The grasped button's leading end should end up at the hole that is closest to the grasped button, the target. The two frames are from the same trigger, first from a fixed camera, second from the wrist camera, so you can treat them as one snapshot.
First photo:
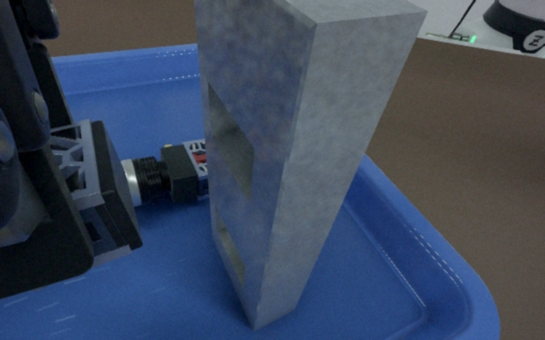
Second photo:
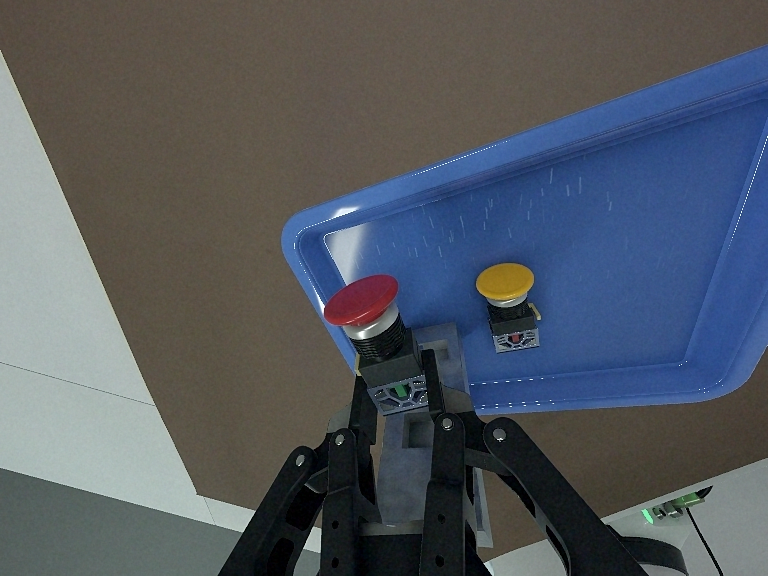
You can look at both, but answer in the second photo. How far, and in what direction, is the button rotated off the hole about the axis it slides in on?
8 degrees counterclockwise

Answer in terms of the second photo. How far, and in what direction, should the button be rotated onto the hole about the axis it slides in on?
8 degrees clockwise

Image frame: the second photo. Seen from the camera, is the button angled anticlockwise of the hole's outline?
Yes

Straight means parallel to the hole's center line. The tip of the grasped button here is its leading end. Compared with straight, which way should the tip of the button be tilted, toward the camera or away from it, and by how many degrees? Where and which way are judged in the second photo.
Away from the camera, 3°

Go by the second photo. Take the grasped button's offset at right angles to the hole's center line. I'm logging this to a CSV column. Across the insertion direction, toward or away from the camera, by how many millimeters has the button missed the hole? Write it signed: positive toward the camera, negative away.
-2.8
